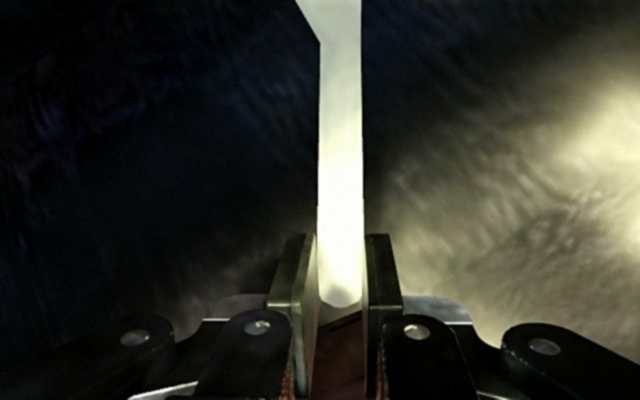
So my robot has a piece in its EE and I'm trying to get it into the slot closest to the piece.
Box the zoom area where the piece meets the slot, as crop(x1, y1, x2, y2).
crop(200, 130, 440, 370)
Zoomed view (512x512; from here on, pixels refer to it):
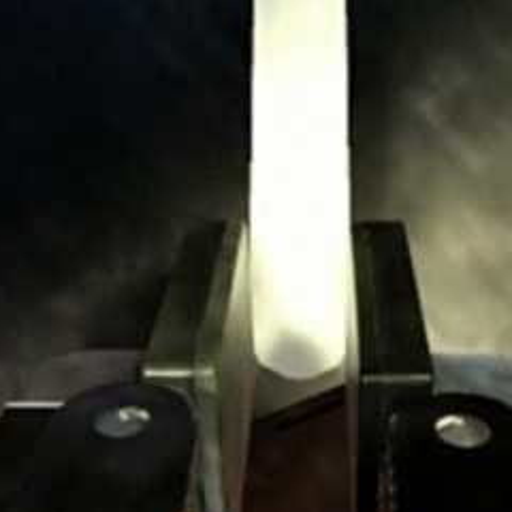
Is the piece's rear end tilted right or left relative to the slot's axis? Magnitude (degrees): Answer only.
Right, 22°
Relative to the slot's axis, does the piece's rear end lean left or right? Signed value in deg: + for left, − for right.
-22
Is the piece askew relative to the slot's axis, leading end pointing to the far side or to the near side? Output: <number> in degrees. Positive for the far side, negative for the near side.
8
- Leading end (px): (301, 376)
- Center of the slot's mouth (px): (317, 412)
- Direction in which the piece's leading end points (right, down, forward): [0.04, 0.94, 0.33]
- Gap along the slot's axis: 6 mm
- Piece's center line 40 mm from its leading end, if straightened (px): (158, 102)
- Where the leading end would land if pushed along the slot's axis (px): (320, 411)
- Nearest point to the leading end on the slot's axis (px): (298, 376)
